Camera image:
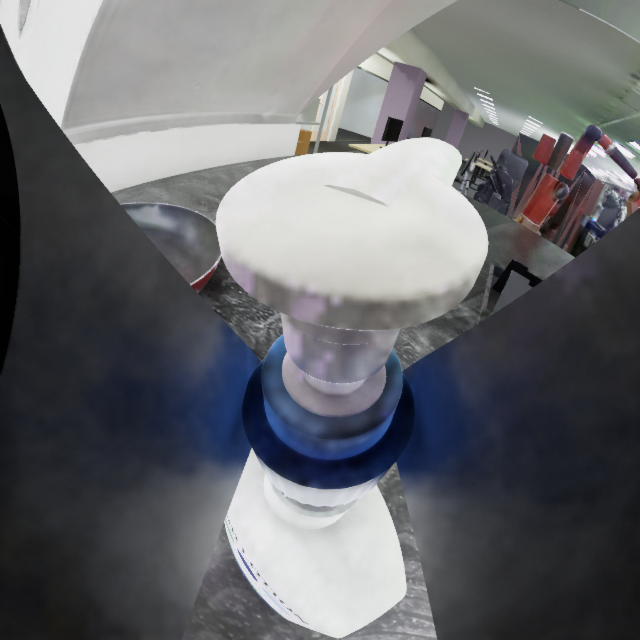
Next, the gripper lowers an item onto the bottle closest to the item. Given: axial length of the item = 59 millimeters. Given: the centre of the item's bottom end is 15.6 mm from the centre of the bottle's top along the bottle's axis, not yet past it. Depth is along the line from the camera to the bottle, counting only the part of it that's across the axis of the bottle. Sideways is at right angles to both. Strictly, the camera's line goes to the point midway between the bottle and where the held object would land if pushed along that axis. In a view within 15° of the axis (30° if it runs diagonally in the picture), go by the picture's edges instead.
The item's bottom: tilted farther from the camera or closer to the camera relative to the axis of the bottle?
Farther
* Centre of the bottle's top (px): x=317, y=470
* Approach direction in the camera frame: [-0.22, 0.75, 0.63]
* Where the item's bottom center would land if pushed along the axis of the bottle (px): x=311, y=469
